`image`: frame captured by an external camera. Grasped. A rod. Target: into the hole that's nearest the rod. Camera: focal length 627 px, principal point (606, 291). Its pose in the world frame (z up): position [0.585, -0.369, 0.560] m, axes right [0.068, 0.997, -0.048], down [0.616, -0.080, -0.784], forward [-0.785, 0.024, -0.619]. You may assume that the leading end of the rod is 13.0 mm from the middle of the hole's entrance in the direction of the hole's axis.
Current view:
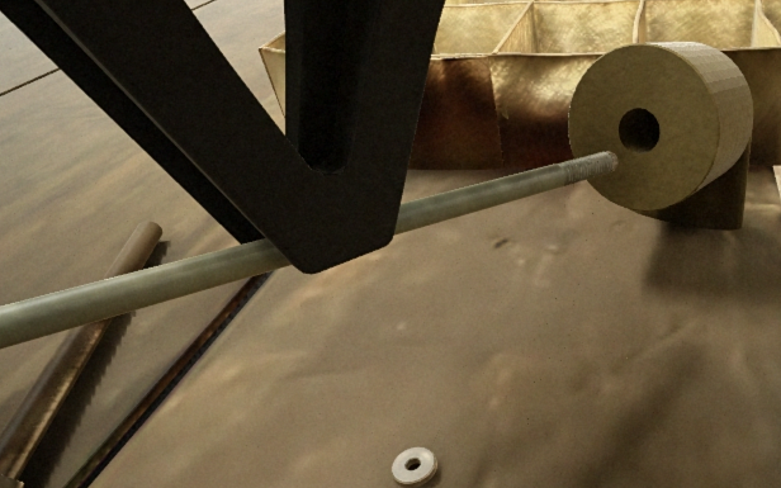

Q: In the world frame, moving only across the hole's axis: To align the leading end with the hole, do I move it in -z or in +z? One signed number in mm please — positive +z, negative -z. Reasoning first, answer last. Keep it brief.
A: Move down in the image ≈ -4.1 mm, along [0.43, 0.26, -0.86]
Move away from the camera ≈ -1.8 mm, along [-0.34, -0.84, -0.42]
z: -4.1 × -0.86 + -1.8 × -0.42 = 4.3 mm
So: 4.3

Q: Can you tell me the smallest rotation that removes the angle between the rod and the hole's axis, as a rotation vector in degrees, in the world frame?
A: [-8, -2, 19]

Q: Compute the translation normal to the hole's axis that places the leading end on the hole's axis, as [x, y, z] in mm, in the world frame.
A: [-1.1, 0.5, 4.3]

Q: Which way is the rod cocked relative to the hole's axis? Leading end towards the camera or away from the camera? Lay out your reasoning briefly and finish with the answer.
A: If it were straight, the rod would be seen about 27° from end-on
It's seen about 47° from end-on
Its rear end leans 47 - 27 = 20° away from the camera, so its leading end points towards the camera
So: towards
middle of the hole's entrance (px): (638, 131)
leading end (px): (614, 160)
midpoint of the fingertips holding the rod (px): (330, 256)
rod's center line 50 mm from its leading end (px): (399, 218)
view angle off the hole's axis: 24°
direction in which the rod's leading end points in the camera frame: [0.72, -0.32, 0.62]
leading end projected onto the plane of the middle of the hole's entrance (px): (637, 151)
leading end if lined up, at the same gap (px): (615, 139)
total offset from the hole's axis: 4.5 mm
